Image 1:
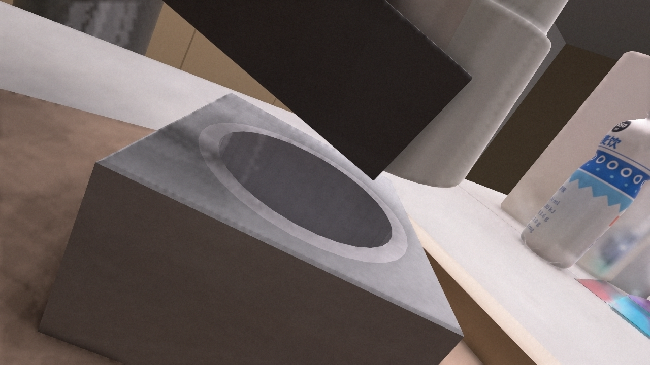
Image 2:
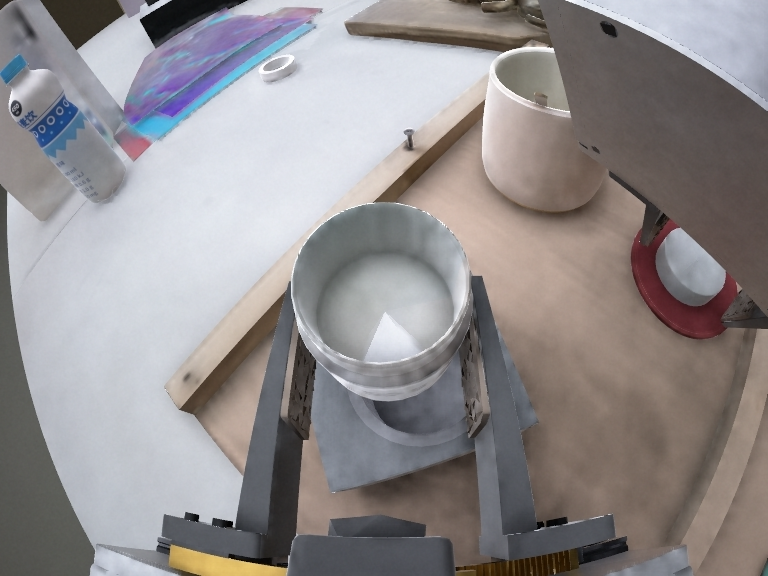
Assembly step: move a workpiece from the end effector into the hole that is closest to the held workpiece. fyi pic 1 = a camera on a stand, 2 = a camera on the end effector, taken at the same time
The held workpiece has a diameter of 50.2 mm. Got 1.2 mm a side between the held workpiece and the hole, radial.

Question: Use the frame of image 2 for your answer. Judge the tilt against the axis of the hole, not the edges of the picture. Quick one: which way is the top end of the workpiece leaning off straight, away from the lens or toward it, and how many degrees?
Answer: Toward the lens, 6.7°

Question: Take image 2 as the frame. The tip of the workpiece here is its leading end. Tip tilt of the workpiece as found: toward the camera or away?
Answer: As found, the tip is tilted 6.7° away from the camera.

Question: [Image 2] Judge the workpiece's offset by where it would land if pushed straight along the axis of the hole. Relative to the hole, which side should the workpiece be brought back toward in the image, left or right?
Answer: Right

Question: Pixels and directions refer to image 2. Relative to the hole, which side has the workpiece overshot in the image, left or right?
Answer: Left

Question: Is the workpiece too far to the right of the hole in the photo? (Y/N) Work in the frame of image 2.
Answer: N

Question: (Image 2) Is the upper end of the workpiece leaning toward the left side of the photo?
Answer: No

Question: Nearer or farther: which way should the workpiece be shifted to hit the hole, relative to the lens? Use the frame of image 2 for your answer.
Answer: Nearer
